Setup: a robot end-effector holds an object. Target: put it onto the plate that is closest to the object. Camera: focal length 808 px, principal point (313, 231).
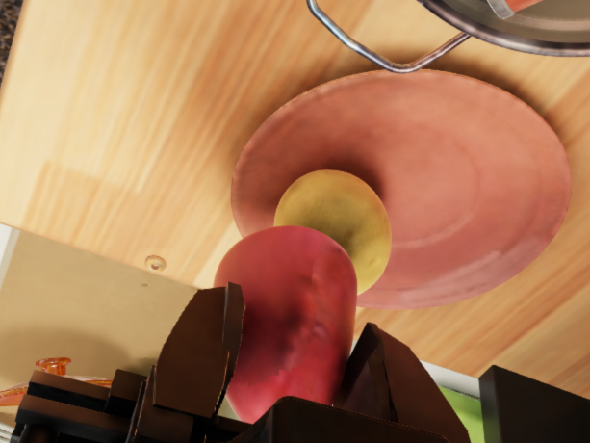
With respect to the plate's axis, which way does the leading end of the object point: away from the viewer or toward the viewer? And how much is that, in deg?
10° away
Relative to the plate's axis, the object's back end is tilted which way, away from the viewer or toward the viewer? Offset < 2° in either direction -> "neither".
toward
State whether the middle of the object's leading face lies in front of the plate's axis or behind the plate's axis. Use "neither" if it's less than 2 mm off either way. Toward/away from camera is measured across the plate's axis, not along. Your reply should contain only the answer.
in front
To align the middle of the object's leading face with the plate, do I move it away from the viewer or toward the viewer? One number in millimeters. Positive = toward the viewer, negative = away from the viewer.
-2.5
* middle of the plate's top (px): (397, 202)
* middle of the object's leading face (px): (288, 285)
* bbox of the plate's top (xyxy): [255, 84, 547, 292]
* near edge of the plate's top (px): (408, 83)
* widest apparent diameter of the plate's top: 293 px
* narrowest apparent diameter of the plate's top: 207 px
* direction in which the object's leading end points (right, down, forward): [0.02, -0.61, 0.79]
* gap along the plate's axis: 33.8 mm
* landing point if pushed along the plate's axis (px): (295, 194)
